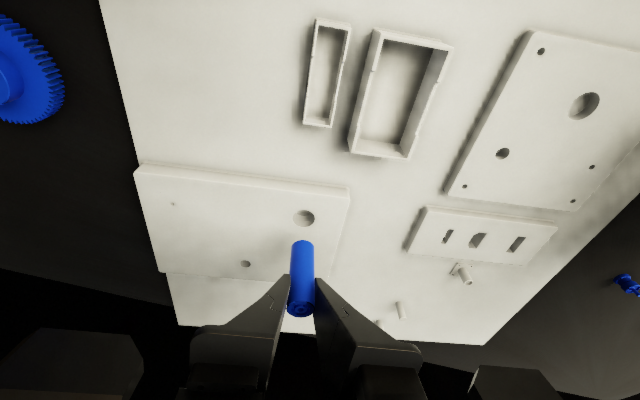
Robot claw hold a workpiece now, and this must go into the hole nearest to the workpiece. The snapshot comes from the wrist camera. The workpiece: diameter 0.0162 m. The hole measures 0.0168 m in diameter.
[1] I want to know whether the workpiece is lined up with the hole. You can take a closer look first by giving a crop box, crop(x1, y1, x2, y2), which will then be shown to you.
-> crop(220, 170, 380, 330)
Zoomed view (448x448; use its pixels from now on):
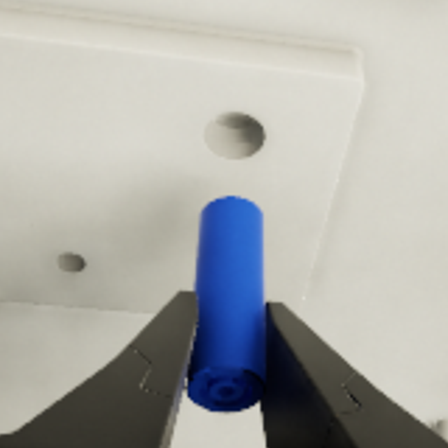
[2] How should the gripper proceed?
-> Move the workpiece 6 mm closer to the camera. Then slide it straight in.
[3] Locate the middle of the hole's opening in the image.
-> (234, 136)
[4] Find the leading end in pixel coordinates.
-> (231, 218)
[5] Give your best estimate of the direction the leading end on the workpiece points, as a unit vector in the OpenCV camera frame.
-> [-0.03, -0.58, 0.81]
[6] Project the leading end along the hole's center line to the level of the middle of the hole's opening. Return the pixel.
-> (234, 152)
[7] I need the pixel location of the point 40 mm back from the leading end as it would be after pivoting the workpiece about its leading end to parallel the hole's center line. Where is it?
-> (226, 356)
